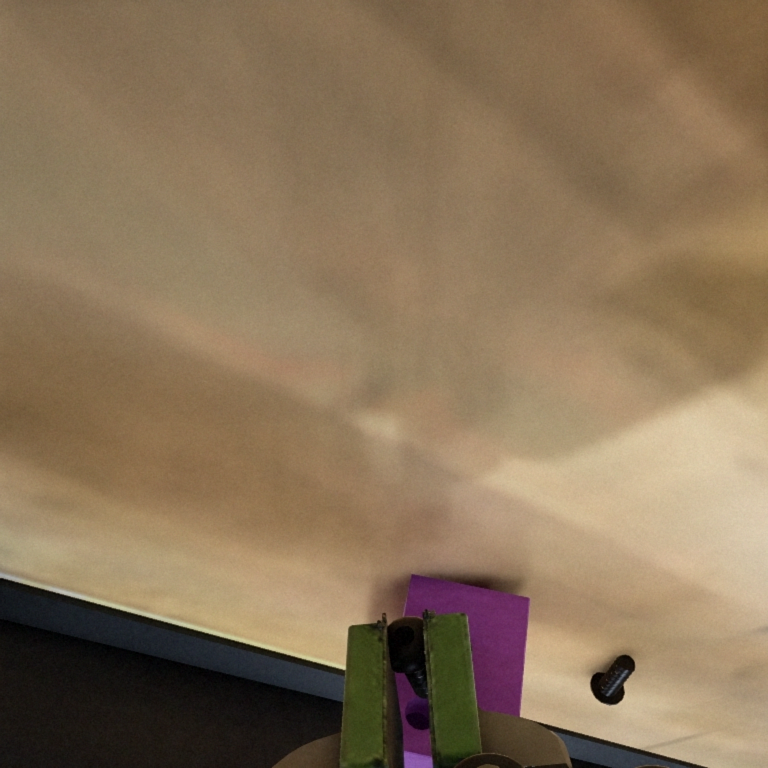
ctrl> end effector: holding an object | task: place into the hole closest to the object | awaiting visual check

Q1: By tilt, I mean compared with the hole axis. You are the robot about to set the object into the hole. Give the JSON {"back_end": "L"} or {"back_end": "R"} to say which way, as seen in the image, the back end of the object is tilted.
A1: {"back_end": "L"}

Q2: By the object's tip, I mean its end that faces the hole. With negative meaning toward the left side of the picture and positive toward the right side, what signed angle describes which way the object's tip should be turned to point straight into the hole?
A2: -21°

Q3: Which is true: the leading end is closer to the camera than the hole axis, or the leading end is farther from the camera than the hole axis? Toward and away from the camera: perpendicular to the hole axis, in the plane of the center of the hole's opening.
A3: Closer

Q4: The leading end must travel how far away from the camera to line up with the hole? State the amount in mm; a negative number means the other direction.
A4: +2.9

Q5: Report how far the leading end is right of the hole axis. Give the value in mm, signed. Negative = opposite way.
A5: -0.2

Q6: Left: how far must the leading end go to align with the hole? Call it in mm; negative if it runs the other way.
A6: -0.2
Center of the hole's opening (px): (421, 713)
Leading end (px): (428, 686)
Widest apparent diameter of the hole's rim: 34 px
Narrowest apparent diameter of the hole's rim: 32 px
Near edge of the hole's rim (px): (415, 729)
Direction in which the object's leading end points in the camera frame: [0.26, 0.69, 0.67]
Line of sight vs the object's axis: 29°
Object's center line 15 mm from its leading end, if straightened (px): (437, 658)
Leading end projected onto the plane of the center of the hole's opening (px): (416, 725)
